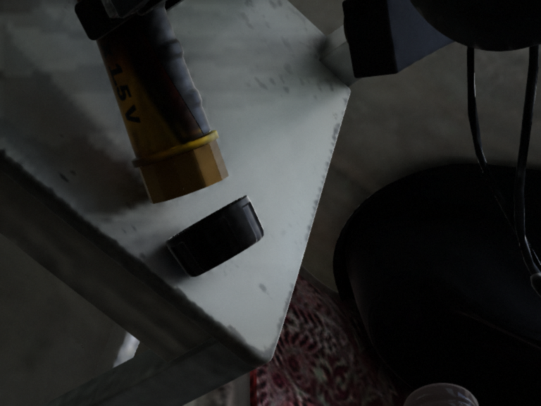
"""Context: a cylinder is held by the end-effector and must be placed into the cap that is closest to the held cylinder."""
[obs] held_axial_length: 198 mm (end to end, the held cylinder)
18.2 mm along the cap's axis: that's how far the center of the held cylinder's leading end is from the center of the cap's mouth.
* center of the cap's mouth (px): (205, 218)
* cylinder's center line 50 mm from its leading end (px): (158, 104)
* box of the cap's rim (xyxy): [168, 196, 242, 239]
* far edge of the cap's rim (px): (205, 217)
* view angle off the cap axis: 88.9°
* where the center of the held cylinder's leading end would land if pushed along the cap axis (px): (206, 217)
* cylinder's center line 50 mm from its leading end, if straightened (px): (144, 111)
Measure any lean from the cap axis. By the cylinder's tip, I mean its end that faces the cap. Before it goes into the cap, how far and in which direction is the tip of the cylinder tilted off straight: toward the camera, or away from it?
5.7° away from the camera
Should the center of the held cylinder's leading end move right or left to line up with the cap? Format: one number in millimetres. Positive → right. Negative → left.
0
